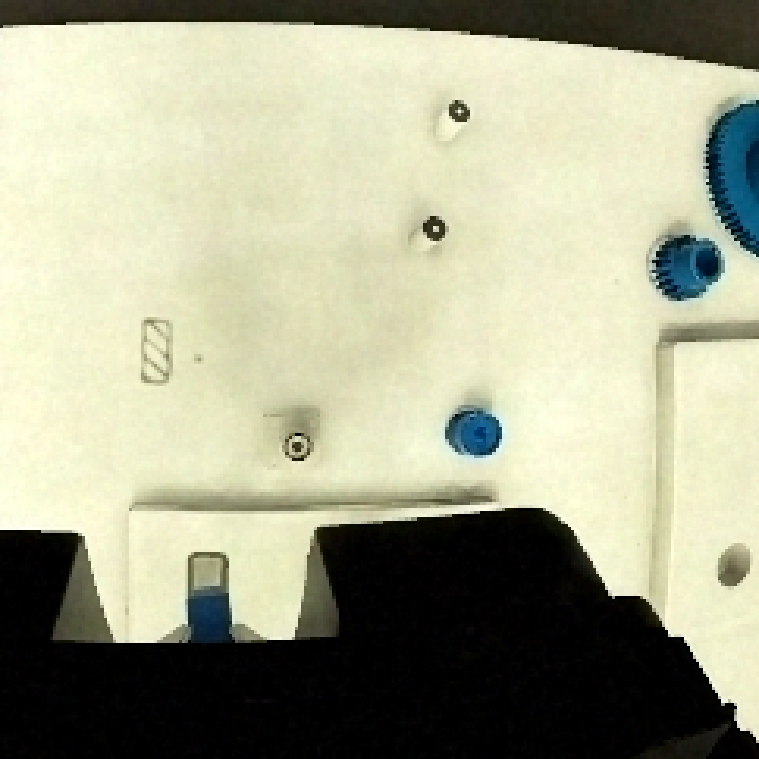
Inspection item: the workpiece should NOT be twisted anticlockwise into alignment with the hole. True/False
True

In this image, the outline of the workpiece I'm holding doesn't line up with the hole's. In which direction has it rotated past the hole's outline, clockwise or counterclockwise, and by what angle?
Counterclockwise, 8°.

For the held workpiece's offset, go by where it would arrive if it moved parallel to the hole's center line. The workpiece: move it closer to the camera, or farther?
Farther

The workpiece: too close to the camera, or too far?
Too close

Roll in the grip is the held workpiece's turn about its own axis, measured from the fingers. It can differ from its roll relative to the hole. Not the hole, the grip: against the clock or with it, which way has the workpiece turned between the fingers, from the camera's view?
against

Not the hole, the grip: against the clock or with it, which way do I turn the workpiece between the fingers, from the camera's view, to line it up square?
with
